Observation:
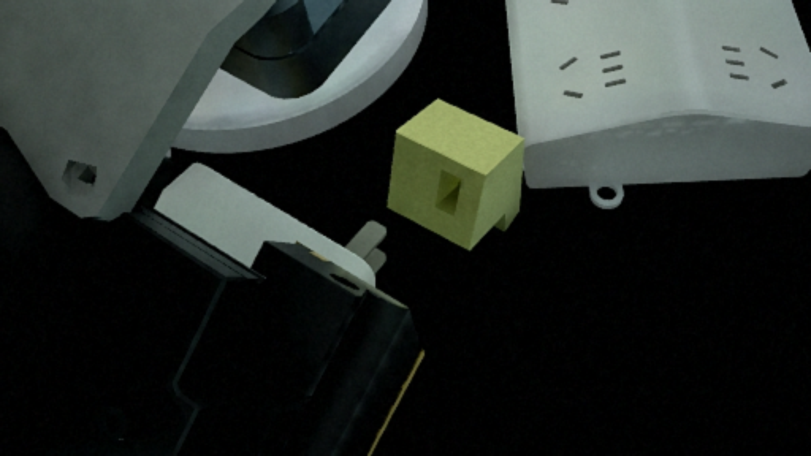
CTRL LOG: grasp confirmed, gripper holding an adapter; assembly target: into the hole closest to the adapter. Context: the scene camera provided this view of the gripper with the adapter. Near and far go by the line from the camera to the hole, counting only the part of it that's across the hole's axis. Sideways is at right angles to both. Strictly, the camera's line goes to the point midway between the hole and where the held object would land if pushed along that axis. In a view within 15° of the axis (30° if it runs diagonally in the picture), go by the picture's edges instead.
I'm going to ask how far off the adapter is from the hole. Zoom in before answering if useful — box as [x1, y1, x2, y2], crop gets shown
[290, 90, 500, 300]
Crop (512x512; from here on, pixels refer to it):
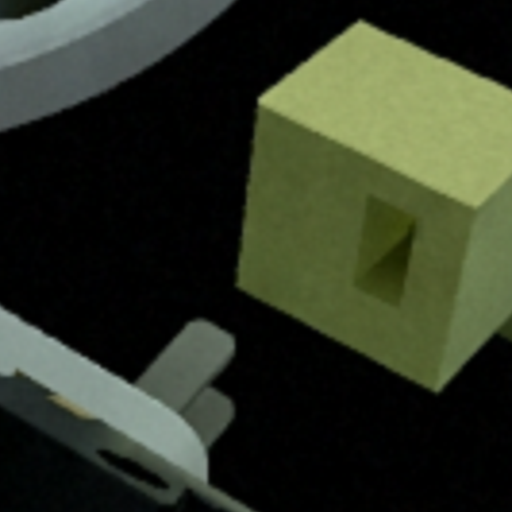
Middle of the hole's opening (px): (384, 252)
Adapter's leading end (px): (218, 364)
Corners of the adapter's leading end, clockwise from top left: (196, 315), (240, 340), (239, 411), (196, 386)
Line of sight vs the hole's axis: 45°
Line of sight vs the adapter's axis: 61°
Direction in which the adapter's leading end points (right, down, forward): [0.56, -0.65, 0.51]
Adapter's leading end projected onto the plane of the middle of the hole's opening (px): (354, 240)

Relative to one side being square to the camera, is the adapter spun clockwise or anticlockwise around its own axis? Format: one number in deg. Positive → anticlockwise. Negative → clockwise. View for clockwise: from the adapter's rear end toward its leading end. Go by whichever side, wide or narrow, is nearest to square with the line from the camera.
23

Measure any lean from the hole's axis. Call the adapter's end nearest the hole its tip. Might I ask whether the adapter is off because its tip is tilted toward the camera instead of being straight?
Yes

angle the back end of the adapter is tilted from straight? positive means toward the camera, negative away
-10°

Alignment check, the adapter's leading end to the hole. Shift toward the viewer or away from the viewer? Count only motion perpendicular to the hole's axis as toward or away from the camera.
Toward

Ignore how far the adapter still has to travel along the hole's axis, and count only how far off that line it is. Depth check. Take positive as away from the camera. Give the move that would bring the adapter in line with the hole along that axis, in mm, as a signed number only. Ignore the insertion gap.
-2.4
